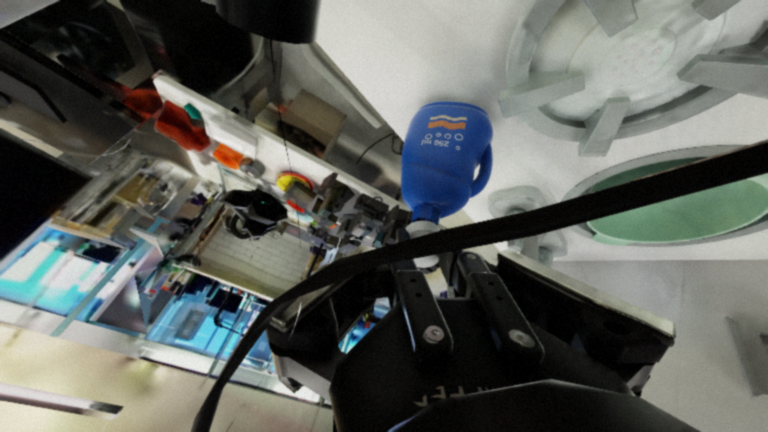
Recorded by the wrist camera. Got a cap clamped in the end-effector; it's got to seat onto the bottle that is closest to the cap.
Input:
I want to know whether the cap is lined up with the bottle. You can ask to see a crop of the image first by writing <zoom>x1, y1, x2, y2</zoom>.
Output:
<zoom>360, 180, 460, 280</zoom>
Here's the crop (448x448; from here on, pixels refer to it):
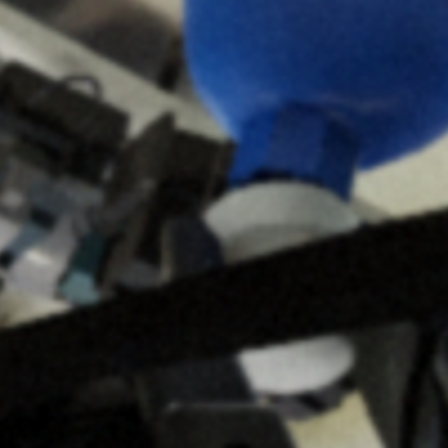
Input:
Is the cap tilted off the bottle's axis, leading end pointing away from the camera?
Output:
yes
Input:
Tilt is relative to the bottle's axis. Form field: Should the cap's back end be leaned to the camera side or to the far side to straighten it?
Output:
The back end should be leaned 12° to the far side.
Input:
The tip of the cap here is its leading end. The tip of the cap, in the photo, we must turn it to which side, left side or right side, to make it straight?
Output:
right
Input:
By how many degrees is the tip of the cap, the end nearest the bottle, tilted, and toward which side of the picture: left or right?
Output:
15° to the left
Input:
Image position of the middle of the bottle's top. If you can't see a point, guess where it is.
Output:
(287, 201)
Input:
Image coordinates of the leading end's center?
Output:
(277, 231)
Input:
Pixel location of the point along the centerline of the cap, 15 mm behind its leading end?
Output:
(285, 312)
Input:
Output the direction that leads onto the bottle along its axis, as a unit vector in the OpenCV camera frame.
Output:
[0.29, -0.84, 0.46]
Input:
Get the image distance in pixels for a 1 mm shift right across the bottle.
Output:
6.5
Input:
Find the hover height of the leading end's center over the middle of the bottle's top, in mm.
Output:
4.3
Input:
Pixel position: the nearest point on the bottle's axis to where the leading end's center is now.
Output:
(281, 225)
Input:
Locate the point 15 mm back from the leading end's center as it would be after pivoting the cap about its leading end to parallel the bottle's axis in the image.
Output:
(256, 317)
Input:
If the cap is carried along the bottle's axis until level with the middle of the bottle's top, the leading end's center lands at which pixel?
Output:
(283, 208)
